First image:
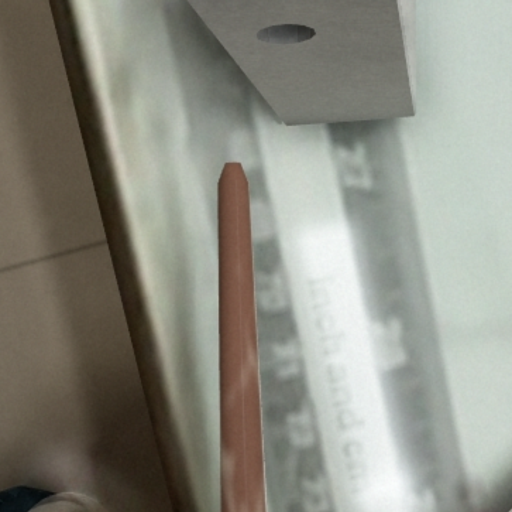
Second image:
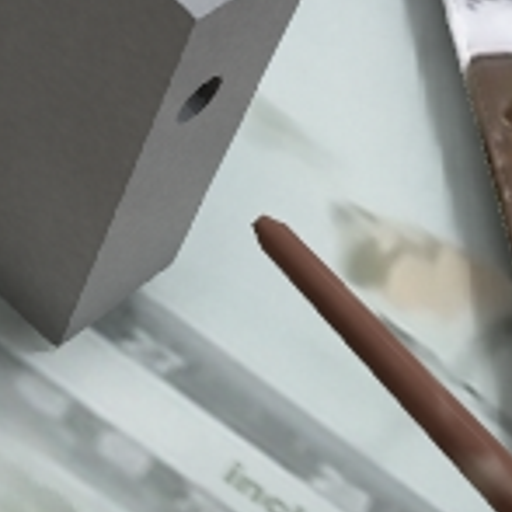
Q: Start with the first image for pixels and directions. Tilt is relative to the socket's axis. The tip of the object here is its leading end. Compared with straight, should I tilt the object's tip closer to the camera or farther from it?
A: Farther from the camera.
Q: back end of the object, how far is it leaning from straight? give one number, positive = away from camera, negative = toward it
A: +5°
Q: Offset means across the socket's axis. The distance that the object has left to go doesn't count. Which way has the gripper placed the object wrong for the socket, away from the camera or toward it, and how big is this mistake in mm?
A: Away from the camera, 0.7 mm.
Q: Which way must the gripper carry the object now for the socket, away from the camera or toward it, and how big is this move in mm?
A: Toward the camera, 0.7 mm.
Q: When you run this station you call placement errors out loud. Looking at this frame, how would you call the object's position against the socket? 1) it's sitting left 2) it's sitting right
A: 1
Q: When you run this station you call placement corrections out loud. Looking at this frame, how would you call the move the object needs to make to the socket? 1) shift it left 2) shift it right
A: 2
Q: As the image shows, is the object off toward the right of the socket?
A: No
